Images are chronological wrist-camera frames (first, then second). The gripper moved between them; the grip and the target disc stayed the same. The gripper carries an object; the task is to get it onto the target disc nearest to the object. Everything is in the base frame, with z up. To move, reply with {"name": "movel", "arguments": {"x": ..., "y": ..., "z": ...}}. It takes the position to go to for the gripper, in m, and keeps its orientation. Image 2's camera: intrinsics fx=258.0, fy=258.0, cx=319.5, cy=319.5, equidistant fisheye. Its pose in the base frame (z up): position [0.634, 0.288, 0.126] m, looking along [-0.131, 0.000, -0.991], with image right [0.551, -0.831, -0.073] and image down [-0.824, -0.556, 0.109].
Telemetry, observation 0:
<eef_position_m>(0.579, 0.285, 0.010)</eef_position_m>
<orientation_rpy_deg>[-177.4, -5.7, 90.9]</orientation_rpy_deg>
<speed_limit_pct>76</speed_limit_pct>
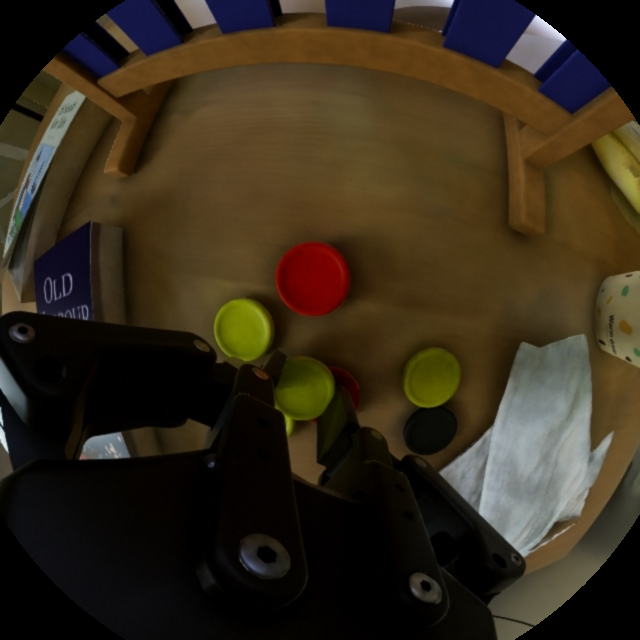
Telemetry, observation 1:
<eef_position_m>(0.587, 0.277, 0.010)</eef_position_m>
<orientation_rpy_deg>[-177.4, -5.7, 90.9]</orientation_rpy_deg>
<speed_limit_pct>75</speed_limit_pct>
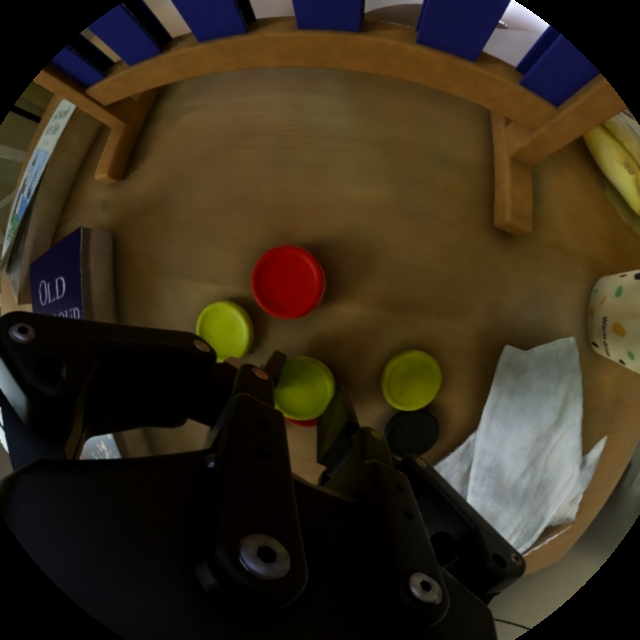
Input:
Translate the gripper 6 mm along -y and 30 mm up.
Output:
{"name": "movel", "arguments": {"x": 0.587, "y": 0.271, "z": 0.040}}
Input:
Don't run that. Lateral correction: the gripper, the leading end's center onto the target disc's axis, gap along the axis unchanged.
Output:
{"name": "movel", "arguments": {"x": 0.581, "y": 0.271, "z": 0.010}}
